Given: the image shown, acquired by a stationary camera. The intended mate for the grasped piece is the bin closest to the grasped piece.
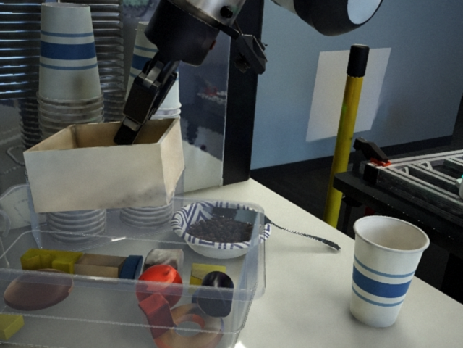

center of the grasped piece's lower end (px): (118, 187)
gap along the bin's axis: 50.3 mm
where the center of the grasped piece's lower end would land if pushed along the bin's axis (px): (118, 227)
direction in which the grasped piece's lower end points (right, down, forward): [0.07, 0.95, 0.29]
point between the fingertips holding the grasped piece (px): (121, 145)
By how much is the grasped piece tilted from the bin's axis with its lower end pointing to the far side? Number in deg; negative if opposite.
-7.0
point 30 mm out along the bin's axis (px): (117, 204)
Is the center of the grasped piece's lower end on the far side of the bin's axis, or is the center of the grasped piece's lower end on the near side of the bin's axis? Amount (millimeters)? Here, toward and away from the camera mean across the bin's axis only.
Unclear from this view: somewhere between 0.0 mm and 10.0 mm to the far side. A closer look or another angle would help.
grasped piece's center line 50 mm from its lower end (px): (111, 142)
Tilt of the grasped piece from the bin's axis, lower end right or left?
right
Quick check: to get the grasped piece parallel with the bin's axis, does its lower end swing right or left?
left
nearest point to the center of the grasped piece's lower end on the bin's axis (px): (117, 188)
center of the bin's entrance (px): (118, 228)
